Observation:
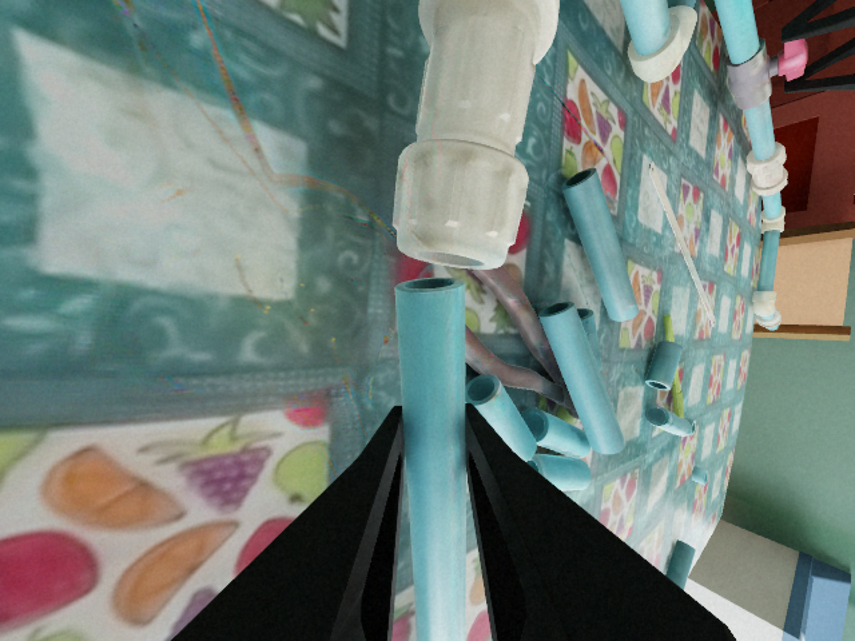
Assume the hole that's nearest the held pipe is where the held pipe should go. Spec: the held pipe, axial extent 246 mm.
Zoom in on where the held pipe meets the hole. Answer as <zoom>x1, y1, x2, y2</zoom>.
<zoom>170, 170, 580, 580</zoom>
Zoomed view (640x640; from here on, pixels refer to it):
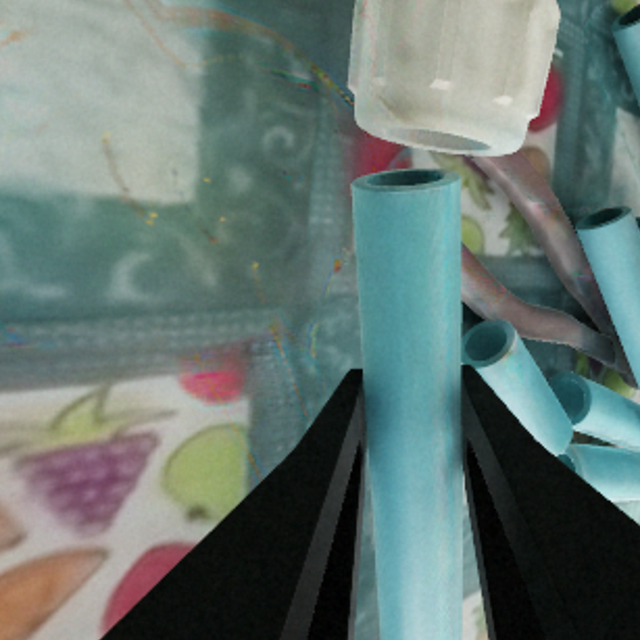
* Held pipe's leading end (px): [405, 174]
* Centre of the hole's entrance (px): [437, 140]
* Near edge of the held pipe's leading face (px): [405, 184]
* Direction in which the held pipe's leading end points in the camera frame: [-0.03, -0.96, -0.28]
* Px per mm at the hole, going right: 4.8
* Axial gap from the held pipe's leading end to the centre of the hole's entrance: 8.6 mm
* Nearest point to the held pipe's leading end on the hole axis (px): [430, 181]
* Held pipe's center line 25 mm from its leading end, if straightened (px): [385, 302]
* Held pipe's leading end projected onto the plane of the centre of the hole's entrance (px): [413, 129]

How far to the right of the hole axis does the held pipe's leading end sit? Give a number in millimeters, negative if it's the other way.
-5.0

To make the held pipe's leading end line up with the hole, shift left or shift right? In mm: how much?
5.0 mm right

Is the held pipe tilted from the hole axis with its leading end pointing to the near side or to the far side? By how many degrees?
13.4° to the near side

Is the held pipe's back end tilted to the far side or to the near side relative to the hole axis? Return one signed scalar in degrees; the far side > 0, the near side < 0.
+13.4

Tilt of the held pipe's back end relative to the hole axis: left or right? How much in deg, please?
10.5° right

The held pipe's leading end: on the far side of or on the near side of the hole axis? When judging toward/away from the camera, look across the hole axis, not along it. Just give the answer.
Near side
